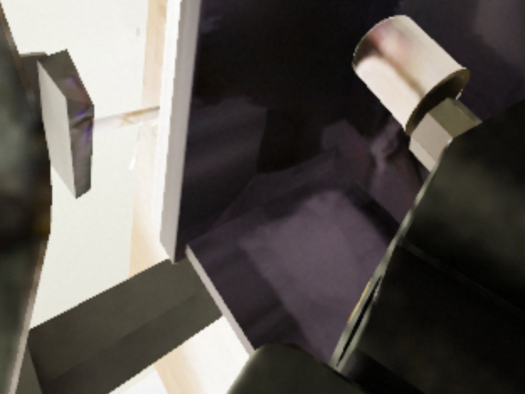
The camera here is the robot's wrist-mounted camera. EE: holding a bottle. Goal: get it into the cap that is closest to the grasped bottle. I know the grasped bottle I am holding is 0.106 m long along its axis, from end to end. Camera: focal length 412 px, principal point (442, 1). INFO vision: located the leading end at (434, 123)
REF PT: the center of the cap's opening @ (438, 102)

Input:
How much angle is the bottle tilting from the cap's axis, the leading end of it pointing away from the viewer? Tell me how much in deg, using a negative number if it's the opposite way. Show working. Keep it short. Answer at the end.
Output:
Leading end at (434, 123)
10 mm back along its center line: (461, 151)
If it were straight, that would be at (461, 152)
The difference has a component of 0.6 px toward the viewer
At about 0.8 px/mm, that's 0.6 / 0.8 = 0.7 mm
Its tail end leans asin(0.7 / 10) = 4° that way, so its leading end points away from the viewer
=> 4
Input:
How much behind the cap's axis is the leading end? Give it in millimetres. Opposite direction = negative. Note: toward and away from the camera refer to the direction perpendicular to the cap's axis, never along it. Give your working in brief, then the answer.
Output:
Leading end at (434, 123), cap at (438, 102)
Gap along the axis ≈ 3.5 mm
Pushed straight in, it lands at (424, 113)
Its miss has a component of 1.9 px toward the viewer
Scale that way ≈ 1.16 px/mm
Offset = 1.9 / 1.16 = 1.6 mm
=> -1.6
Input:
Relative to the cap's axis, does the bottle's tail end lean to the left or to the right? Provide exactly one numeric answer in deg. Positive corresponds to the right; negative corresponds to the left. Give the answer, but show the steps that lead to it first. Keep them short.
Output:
Leading end at (434, 123)
10 mm back along its center line: (461, 151)
If it were straight, that would be at (461, 152)
The difference has a component of 1.4 px to the right
At about 4.18 px/mm, that's 1.4 / 4.18 = 0.3 mm
Its tail end leans asin(0.3 / 10) = 2° that way, so its leading end points to the left
=> 2
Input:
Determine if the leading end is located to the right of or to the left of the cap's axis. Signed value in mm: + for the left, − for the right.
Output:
4.7
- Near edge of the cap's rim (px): (431, 93)
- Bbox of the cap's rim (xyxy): [412, 75, 463, 128]
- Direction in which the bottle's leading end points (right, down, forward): [-0.68, -0.52, 0.51]
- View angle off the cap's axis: 73 deg
